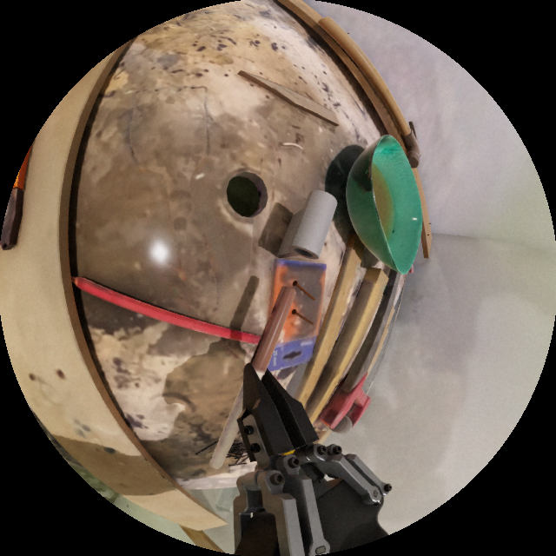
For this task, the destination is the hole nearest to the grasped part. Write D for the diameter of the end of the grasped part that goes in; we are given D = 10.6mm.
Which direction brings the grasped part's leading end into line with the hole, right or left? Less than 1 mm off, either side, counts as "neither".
neither

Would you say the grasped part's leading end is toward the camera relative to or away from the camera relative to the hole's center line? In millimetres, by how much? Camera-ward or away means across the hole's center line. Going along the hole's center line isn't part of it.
Can't tell exactly from this view: somewhere between 5.0 mm toward and 6.0 mm away. A closer look or another angle would help.

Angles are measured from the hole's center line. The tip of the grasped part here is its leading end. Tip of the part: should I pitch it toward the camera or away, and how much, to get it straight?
Toward, 4.2°
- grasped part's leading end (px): (289, 287)
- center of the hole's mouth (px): (303, 252)
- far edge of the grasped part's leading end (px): (289, 288)
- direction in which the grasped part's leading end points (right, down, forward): [0.37, -0.92, 0.16]
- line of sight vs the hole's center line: 75.4°
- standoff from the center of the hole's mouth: 24.6 mm
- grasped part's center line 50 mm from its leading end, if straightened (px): (261, 359)
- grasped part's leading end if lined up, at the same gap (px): (290, 288)
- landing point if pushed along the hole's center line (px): (302, 252)
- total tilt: 4.2°
